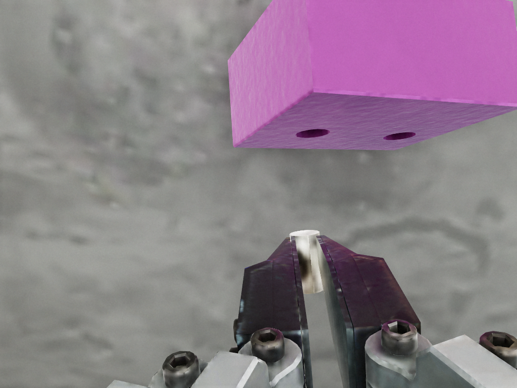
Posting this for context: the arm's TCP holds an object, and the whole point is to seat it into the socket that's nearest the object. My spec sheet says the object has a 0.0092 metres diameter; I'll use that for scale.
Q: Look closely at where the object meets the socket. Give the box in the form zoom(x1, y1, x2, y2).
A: zoom(200, 100, 460, 360)
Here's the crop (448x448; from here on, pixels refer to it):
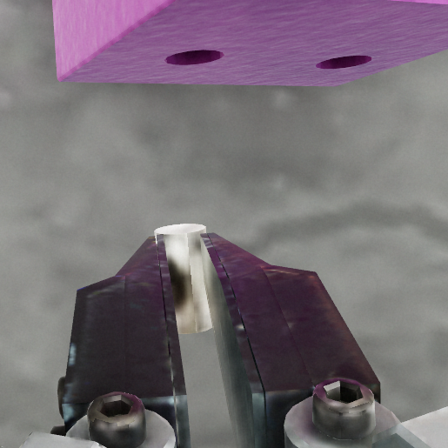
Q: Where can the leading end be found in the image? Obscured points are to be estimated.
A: (179, 228)
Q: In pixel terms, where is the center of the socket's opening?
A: (194, 57)
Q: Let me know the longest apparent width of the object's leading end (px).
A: 52 px
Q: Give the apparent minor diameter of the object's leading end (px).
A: 9 px
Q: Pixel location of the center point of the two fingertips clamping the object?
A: (181, 246)
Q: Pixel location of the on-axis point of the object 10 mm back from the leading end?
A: (185, 283)
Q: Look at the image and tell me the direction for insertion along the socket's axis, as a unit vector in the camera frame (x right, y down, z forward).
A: [-0.07, -0.99, 0.11]
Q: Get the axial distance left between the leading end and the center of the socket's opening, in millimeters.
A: 29 mm
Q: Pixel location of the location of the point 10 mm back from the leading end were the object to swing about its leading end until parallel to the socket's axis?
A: (184, 285)
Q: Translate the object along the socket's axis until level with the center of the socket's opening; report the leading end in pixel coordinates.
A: (167, 68)
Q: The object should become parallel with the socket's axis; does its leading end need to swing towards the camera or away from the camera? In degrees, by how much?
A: Away, 11°
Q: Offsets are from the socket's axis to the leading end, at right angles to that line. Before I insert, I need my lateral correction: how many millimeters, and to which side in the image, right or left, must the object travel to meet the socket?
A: 5 mm, right
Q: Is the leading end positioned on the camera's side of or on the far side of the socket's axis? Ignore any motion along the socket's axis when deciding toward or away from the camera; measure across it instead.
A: Far side
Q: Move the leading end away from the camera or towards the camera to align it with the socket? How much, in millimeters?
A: Towards, 6 mm
